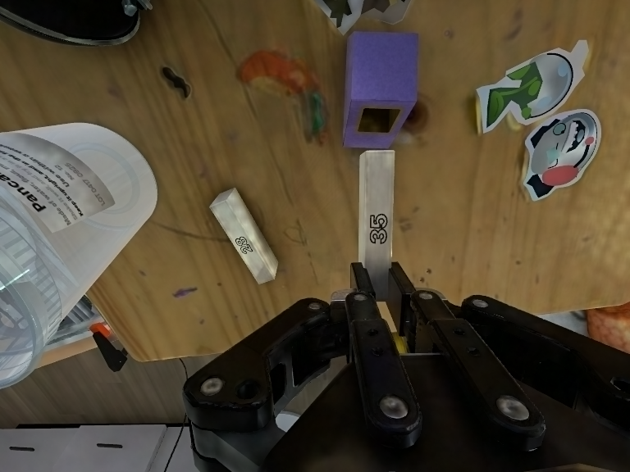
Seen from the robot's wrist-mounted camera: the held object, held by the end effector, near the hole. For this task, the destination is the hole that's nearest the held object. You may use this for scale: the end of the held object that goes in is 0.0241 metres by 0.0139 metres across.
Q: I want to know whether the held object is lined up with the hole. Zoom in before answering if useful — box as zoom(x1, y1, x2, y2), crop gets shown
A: zoom(260, 60, 520, 320)
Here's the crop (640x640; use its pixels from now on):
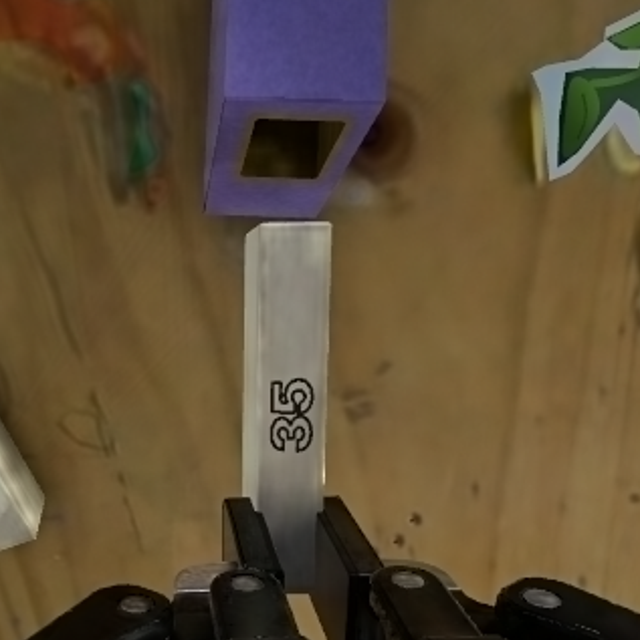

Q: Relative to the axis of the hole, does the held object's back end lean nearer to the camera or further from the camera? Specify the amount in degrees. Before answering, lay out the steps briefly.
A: If it were straight, the held object would be seen about 71° from end-on
It's seen about 85° from end-on
Its back end leans 85 - 71 = 14° further from the camera, so its leading end points nearer to the camera
Answer: further, 14 degrees

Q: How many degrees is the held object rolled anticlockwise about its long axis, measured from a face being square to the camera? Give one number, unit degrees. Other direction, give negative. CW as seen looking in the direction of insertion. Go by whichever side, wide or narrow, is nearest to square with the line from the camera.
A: -9

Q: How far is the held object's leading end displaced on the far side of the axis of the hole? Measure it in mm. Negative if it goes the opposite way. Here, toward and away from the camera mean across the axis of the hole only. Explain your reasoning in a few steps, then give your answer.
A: Leading end at (285, 227), hole at (288, 151)
Gap along the axis ≈ 18.1 mm
Pushed straight in, it lands at (288, 142)
Its miss has a component of 8.5 px nearer to the camera
Scale that way ≈ 2.11 px/mm
Offset = 8.5 / 2.11 = 4.0 mm
Answer: -4.0

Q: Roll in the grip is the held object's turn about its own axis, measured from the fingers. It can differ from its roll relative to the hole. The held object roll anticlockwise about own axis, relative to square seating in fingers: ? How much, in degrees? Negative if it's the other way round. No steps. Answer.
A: 0

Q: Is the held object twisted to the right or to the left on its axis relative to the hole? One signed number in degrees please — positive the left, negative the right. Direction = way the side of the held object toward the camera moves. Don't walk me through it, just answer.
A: 0

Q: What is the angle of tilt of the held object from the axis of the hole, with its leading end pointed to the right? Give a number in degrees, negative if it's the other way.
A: -1

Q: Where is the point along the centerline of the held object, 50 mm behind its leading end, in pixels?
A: (280, 464)
